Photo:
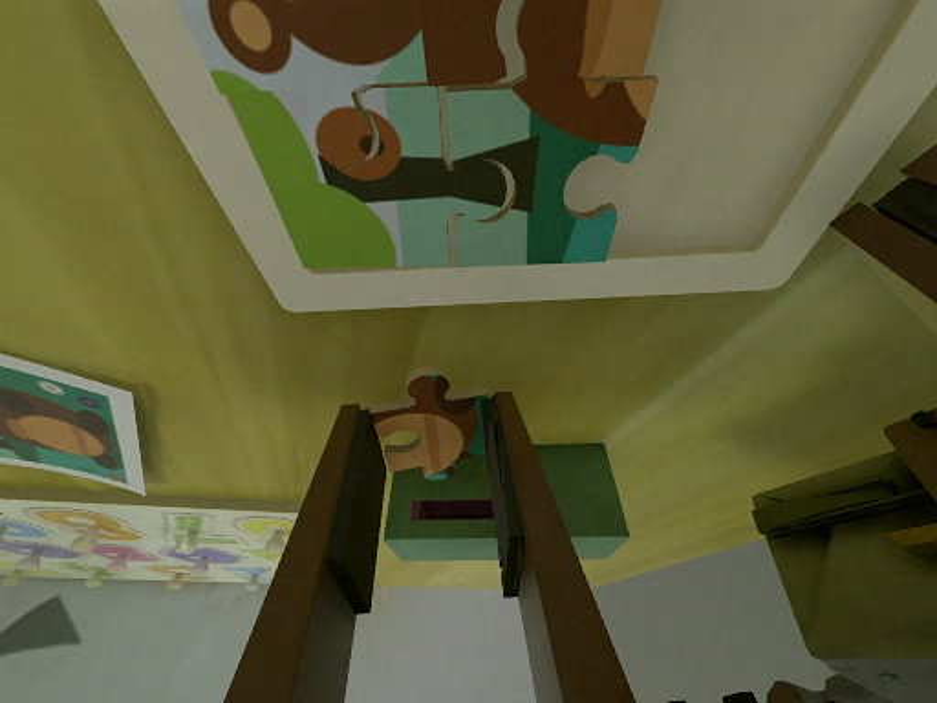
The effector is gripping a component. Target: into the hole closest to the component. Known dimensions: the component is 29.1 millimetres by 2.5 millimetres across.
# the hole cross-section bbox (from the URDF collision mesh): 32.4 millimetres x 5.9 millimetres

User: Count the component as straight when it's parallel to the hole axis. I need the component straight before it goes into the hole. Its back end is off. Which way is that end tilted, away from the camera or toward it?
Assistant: Away from the camera.
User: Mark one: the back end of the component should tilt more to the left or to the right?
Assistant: left
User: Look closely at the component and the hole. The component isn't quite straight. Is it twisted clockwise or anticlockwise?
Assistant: anticlockwise
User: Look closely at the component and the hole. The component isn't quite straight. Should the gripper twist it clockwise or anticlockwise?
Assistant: clockwise
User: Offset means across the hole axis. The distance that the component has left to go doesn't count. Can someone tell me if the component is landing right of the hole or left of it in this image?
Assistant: It's landing left of it.
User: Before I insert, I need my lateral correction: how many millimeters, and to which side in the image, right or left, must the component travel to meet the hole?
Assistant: 5.6 mm, right
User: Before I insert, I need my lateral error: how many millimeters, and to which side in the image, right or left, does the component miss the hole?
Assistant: 5.6 mm, left
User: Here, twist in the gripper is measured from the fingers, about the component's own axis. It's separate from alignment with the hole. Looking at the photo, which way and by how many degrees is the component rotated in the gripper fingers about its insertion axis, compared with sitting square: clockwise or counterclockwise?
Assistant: counterclockwise, 6°
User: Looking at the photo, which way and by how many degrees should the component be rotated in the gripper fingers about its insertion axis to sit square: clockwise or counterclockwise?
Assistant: clockwise, 6°
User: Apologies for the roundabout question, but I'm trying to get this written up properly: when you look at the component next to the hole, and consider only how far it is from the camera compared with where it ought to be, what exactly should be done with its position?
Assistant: Move it closer to the camera
